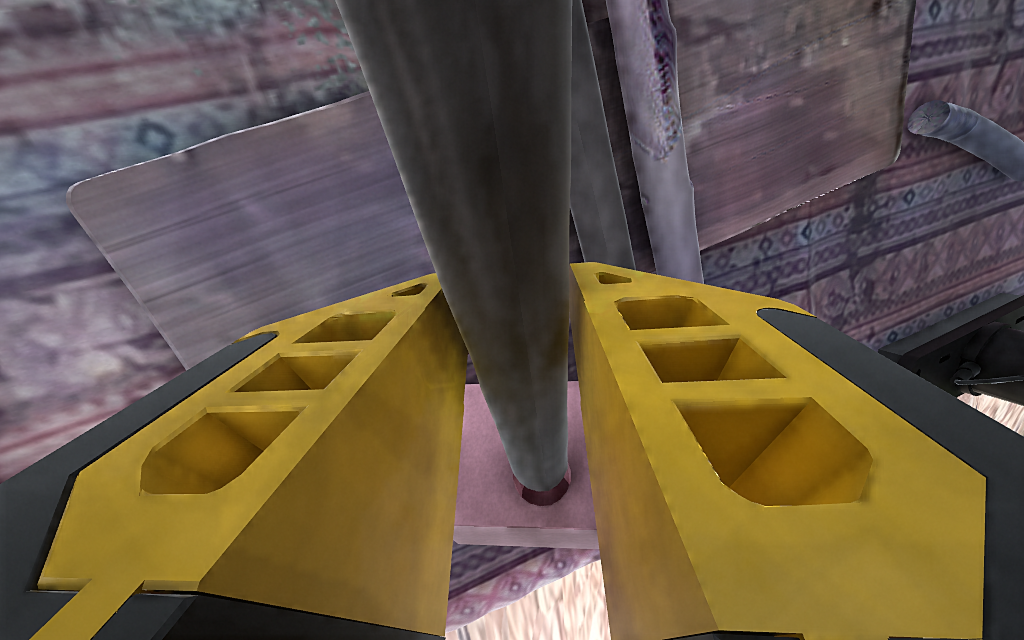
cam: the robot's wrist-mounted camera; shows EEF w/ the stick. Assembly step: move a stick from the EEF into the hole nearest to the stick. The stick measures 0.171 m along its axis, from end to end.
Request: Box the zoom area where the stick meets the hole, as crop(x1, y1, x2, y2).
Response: crop(430, 330, 660, 560)
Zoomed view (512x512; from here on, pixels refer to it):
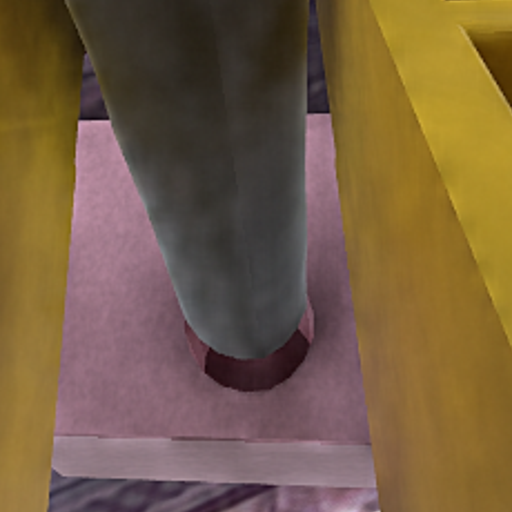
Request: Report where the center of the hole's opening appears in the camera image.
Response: (248,321)
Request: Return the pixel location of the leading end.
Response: (243,292)
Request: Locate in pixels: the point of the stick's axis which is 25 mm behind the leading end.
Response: (233,238)
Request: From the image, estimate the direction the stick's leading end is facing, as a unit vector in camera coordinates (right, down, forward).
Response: [0.12, 0.63, 0.77]
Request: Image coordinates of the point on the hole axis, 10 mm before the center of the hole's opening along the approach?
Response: (243,301)
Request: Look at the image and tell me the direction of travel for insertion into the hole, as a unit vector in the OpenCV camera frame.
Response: [0.15, 0.67, 0.73]
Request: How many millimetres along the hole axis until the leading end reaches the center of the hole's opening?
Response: 9.3 mm
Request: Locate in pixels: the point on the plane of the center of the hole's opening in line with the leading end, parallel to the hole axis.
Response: (247,311)
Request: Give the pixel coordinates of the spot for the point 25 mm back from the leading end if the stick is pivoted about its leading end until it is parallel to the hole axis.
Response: (228,230)
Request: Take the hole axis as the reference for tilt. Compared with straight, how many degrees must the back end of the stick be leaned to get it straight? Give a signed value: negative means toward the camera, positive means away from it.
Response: +3°
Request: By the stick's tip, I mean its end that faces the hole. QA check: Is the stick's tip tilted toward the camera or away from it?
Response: The tip is tilted 3° away from the camera.
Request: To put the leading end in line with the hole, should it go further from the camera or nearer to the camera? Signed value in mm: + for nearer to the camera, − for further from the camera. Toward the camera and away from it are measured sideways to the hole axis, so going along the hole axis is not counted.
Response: 1.7
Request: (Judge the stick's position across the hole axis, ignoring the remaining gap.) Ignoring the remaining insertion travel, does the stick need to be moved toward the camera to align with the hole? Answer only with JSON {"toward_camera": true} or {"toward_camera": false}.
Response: {"toward_camera": true}
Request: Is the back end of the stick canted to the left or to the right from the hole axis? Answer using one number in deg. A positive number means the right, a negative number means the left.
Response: 1
